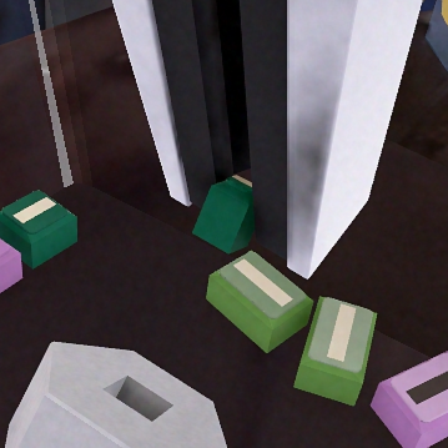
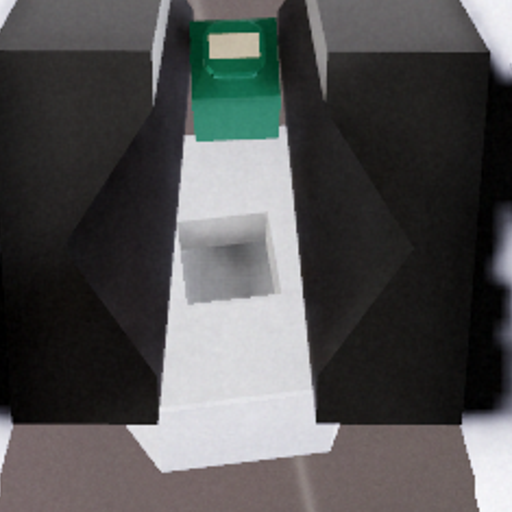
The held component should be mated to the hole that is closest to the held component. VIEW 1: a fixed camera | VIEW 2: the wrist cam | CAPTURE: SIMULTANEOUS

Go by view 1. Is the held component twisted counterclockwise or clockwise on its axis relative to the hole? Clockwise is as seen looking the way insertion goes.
clockwise
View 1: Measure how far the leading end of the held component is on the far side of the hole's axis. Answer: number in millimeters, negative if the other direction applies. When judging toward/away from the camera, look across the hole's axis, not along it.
-1.7
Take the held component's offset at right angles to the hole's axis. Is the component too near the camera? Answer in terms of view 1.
Yes
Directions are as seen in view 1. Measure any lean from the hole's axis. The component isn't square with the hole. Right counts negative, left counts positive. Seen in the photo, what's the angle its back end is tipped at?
5°
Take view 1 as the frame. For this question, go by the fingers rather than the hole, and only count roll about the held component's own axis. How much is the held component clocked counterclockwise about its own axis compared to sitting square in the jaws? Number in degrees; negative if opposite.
3
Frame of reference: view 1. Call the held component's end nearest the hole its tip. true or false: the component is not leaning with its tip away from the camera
false
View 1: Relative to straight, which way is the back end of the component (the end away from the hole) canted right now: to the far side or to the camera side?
Camera side
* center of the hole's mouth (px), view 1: (139, 397)
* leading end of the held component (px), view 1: (220, 239)
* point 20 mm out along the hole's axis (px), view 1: (187, 305)
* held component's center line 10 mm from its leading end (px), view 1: (240, 190)
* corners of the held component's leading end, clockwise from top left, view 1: (192, 233), (212, 226), (247, 246), (228, 254)
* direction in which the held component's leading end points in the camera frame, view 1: [-0.38, 0.89, 0.27]
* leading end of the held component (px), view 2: (235, 102)
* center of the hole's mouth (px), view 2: (228, 257)
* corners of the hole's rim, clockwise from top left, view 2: (176, 221), (267, 211), (281, 293), (187, 304)
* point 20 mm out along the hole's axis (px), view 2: (230, 166)
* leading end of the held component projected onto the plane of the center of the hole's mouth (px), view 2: (230, 270)
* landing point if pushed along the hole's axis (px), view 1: (135, 400)
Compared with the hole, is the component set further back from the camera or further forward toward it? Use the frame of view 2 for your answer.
Further forward
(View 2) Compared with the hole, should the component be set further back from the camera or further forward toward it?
Further back
